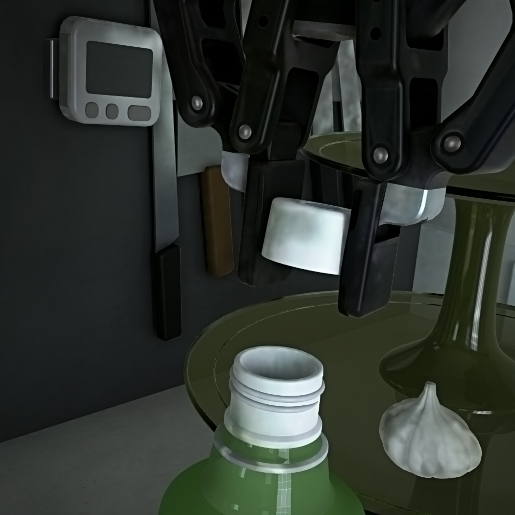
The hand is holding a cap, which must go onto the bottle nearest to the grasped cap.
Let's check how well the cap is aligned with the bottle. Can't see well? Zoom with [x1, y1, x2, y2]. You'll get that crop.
[140, 140, 410, 410]
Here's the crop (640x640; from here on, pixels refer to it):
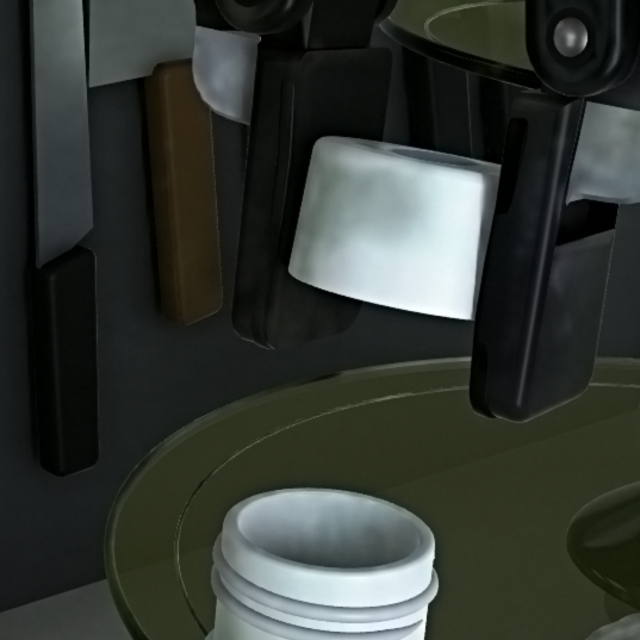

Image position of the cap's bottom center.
[408, 293]

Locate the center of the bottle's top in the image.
[329, 527]

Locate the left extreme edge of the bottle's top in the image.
[222, 516]

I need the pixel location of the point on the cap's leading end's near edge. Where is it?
[410, 311]

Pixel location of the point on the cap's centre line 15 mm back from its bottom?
[431, 173]

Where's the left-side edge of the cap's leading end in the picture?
[287, 270]

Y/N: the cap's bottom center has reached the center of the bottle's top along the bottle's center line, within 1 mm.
no

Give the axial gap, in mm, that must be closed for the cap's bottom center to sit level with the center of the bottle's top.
27.2 mm

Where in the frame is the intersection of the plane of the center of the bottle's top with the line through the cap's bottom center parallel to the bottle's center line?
[387, 500]

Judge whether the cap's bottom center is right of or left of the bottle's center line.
right

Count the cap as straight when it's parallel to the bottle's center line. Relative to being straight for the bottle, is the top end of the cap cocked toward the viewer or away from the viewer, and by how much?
Away from the viewer, 8.6°

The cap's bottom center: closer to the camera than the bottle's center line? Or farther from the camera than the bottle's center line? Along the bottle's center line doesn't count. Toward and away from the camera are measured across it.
farther

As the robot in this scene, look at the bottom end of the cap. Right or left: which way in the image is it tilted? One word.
left

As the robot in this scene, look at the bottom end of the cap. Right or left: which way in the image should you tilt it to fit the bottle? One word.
right
